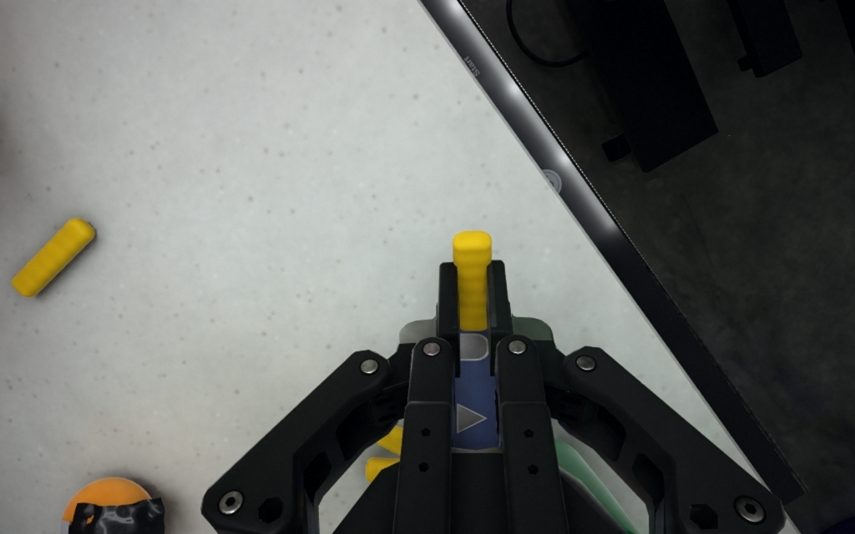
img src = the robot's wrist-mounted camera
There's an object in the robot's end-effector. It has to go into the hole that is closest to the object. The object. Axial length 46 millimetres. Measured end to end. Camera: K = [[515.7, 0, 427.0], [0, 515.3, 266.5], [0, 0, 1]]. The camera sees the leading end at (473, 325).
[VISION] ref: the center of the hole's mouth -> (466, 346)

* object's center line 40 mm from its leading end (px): (472, 247)
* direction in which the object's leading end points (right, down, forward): [0.07, 0.76, 0.65]
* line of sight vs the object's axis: 43°
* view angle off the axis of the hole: 41°
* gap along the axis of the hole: 10 mm
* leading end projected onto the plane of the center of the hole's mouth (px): (473, 342)
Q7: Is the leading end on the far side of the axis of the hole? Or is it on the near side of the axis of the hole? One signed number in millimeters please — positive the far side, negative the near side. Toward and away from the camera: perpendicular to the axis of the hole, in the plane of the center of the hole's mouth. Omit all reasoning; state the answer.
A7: 2
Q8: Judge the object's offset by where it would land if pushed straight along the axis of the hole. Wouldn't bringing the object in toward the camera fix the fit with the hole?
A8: Yes
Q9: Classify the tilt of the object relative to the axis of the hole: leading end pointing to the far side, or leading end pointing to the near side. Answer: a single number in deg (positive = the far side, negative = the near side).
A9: 0
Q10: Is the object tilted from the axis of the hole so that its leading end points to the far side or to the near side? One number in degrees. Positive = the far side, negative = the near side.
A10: 0
